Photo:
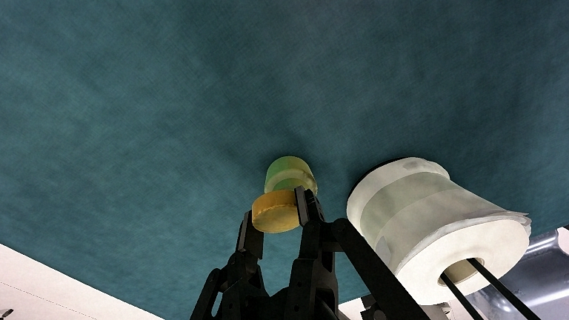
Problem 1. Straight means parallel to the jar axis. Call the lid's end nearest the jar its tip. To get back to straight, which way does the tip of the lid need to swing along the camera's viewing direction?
Away from the camera

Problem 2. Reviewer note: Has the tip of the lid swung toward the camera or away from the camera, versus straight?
The tip has swung 18° toward the camera.

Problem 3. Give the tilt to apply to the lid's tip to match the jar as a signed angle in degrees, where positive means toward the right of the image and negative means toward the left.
+6°

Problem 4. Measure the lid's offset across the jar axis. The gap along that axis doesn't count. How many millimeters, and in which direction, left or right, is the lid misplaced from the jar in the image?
14 mm, left

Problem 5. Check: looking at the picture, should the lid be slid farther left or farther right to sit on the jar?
Farther right

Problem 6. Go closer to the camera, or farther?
Farther.
